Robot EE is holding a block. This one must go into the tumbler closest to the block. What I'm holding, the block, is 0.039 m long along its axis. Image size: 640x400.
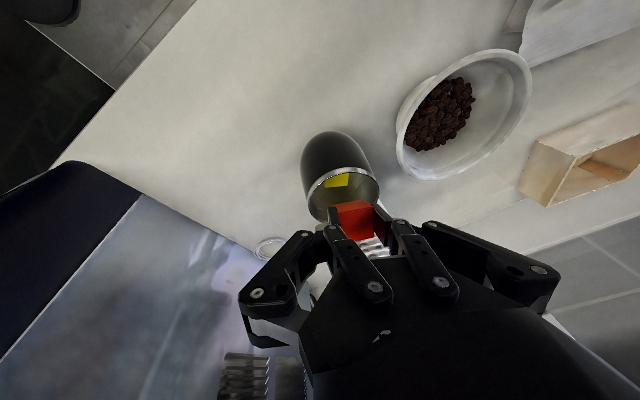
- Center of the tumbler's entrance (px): [344, 201]
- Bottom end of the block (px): [347, 214]
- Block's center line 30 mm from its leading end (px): [353, 225]
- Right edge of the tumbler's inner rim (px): [378, 190]
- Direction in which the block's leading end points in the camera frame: [-0.04, -0.25, 0.97]
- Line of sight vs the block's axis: 22°
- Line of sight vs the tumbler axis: 46°
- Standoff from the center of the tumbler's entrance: 11.6 mm
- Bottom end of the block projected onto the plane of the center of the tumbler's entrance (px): [344, 207]
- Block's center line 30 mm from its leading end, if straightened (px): [355, 237]
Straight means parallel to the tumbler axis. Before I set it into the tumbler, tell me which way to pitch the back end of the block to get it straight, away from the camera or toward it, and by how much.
Away from the camera by 28°
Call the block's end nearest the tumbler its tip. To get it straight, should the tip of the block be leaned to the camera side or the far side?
Lean it 28° to the camera side.
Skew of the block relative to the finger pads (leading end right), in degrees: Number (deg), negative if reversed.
0
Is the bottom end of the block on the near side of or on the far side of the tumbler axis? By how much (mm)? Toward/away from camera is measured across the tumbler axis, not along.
Far side, 8.9 mm
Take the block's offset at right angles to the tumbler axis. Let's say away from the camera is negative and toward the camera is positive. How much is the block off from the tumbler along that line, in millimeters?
-8.9 mm
